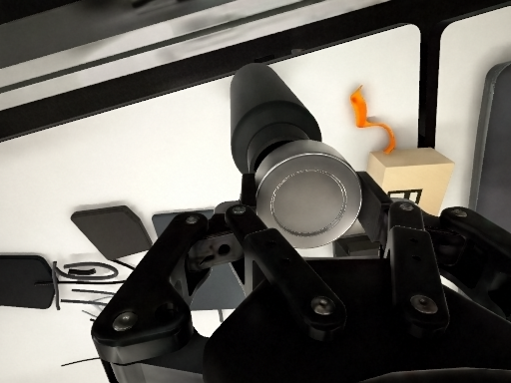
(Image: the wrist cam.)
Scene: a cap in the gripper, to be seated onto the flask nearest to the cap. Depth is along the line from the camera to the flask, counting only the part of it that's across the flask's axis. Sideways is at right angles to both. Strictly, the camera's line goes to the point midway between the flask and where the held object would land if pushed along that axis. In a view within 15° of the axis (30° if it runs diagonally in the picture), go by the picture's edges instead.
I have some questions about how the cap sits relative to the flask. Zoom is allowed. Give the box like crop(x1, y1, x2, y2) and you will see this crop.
crop(230, 80, 390, 240)
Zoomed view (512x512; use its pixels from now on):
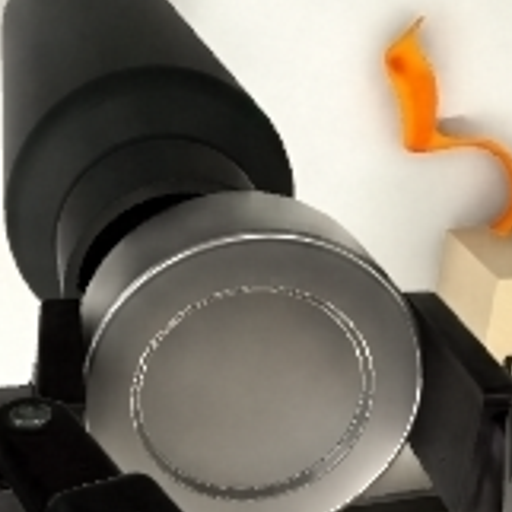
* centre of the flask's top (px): (178, 290)
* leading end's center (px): (230, 342)
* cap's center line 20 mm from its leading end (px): (250, 394)
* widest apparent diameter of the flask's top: 235 px
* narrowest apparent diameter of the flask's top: 205 px
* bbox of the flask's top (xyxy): [63, 179, 293, 388]
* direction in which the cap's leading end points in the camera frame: [-0.02, -0.43, 0.90]
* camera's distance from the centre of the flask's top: 20.0 cm
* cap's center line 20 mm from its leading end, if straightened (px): (256, 402)

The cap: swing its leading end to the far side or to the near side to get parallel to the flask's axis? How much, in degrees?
near side, 5 degrees

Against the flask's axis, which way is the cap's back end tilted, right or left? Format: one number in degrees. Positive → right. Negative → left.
-1
